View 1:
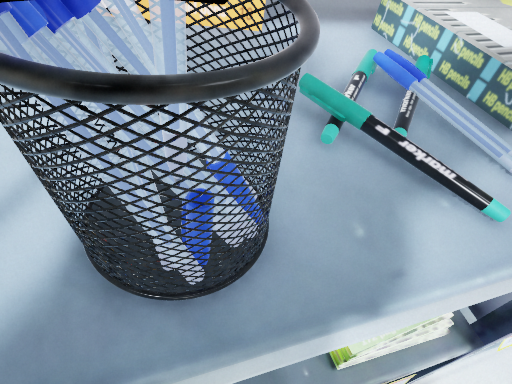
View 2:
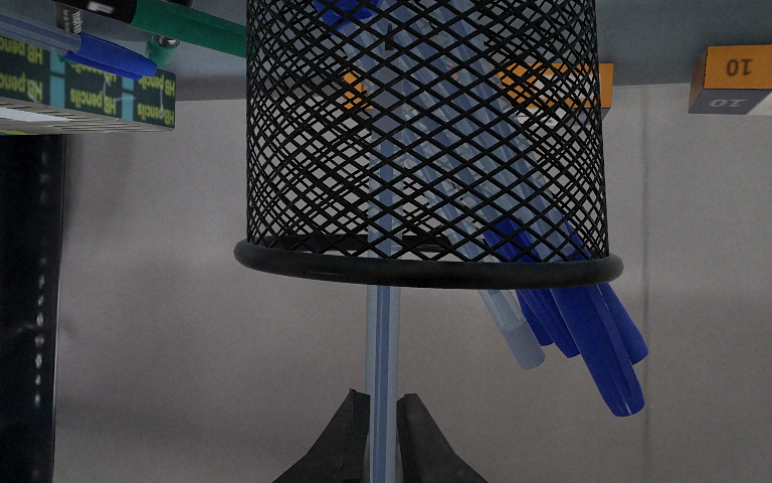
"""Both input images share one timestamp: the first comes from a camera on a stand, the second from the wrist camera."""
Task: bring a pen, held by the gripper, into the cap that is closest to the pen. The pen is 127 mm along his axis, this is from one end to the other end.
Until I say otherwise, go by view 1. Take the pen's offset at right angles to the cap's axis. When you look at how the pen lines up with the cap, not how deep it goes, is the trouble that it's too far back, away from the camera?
Yes
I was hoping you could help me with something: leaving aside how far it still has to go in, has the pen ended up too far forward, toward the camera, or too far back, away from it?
back
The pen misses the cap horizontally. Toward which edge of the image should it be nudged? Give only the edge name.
right
